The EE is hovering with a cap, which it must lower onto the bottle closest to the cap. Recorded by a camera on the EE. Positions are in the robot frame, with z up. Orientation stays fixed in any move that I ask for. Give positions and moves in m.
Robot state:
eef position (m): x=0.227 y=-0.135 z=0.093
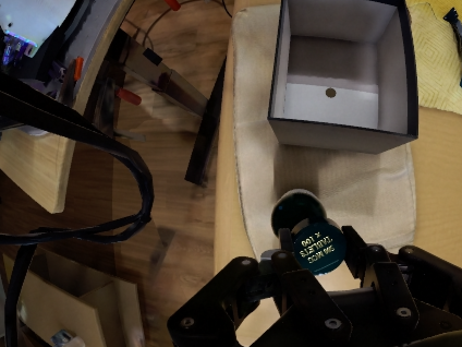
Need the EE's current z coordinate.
0.093 m
